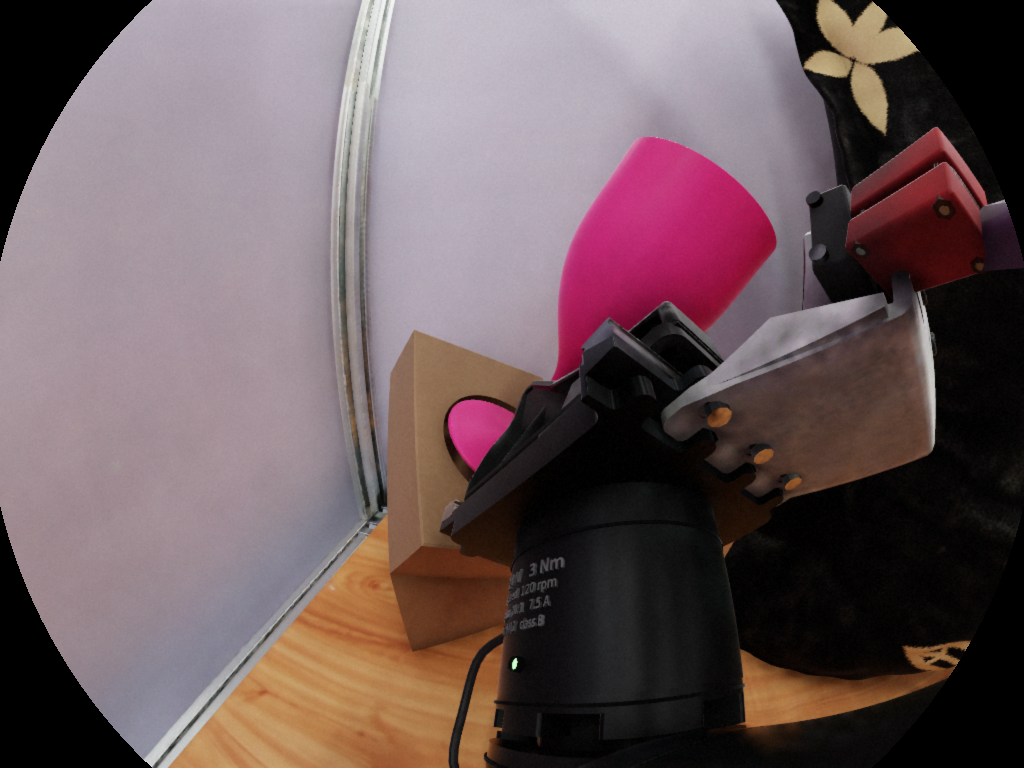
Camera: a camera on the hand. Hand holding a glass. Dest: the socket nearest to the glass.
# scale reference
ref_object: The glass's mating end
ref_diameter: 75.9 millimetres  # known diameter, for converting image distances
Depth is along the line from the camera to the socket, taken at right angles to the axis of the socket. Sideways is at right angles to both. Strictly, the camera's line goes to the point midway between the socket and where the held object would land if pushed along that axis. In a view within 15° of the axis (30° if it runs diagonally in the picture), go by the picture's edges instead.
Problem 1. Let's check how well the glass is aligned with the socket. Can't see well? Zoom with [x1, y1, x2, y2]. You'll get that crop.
[320, 60, 910, 650]
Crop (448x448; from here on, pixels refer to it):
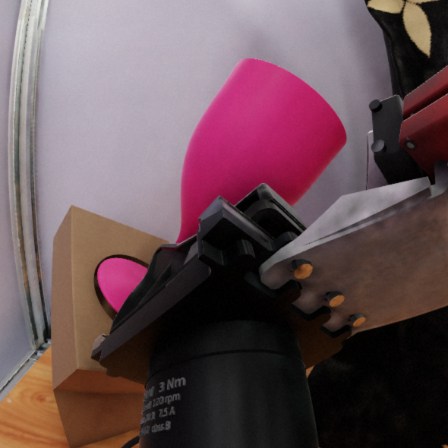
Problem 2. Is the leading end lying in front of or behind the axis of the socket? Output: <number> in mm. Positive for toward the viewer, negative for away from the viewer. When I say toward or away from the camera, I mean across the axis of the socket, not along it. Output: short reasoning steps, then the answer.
Leading end at (142, 295), socket at (141, 294)
Gap along the axis ≈ 6.0 mm
Pushed straight in, it lands at (138, 299)
Its miss has a component of 5.7 px toward the viewer
Scale that way ≈ 0.84 px/mm
Offset = 5.7 / 0.84 = 6.8 mm
Final answer: 6.8
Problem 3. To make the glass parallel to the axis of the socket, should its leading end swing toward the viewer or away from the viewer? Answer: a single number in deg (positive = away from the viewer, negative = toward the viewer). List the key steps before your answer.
Leading end at (142, 295)
50 mm back along its center line: (184, 244)
If it were straight, that would be at (185, 250)
The difference has a component of 5.0 px away from the viewer
At about 0.66 px/mm, that's 5.0 / 0.66 = 7.6 mm
Its rear end leans asin(7.6 / 50) = 9° that way, so its leading end points toward the viewer
Final answer: 9
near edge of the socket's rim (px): (114, 321)
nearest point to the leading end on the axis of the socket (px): (145, 290)
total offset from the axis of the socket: 6.9 mm
